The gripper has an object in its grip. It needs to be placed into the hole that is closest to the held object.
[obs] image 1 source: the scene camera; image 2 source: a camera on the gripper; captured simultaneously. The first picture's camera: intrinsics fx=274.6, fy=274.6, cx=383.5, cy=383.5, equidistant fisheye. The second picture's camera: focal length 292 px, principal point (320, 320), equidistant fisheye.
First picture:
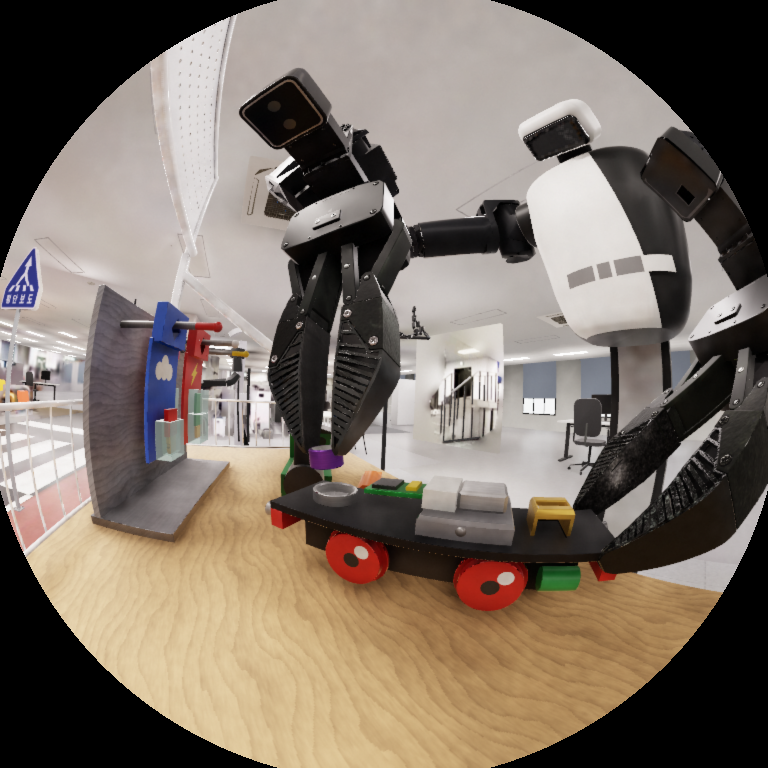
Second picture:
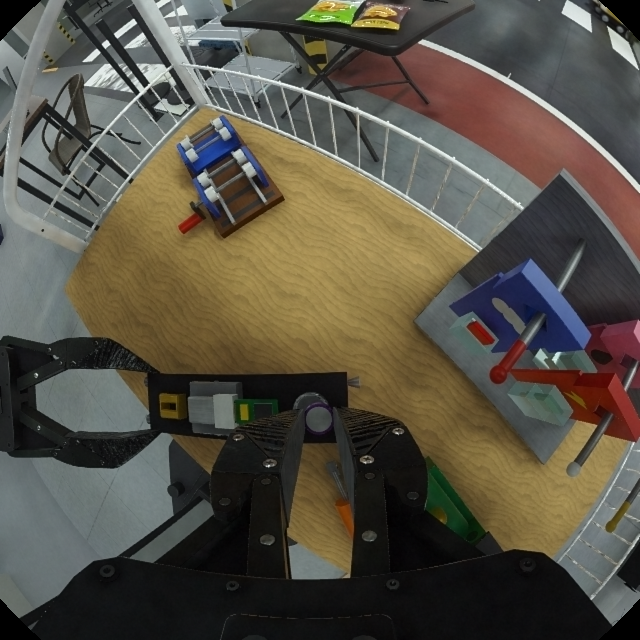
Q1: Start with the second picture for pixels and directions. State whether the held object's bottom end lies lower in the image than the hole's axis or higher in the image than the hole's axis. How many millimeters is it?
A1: 2 mm lower

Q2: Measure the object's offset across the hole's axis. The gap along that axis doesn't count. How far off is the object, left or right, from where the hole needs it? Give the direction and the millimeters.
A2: 7 mm right

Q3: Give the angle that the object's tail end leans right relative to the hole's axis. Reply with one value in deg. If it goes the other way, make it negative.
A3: 6.2

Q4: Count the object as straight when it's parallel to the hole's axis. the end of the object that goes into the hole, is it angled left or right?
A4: left

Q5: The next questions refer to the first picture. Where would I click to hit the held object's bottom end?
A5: (327, 465)

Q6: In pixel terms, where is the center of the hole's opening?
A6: (335, 488)

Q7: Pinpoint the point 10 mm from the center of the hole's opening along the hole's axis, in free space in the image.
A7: (335, 470)

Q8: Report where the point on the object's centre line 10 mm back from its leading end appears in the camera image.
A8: (325, 447)

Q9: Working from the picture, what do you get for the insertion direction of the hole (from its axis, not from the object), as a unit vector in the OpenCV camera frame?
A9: [-0.04, 1.00, -0.05]

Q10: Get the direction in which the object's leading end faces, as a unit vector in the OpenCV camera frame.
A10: [0.08, 1.00, -0.05]

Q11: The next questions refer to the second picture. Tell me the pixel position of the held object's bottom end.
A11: (319, 416)

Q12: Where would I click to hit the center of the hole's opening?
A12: (310, 410)

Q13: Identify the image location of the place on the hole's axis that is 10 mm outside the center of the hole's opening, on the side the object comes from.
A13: (308, 413)

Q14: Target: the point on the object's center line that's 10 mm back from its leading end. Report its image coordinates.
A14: (318, 419)

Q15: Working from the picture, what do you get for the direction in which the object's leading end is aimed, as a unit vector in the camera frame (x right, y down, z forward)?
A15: [0.01, 0.19, 0.98]

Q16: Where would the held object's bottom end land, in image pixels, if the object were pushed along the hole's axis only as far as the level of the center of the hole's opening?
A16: (321, 413)

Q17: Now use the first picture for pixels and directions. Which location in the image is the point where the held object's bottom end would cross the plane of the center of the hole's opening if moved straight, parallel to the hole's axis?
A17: (327, 485)
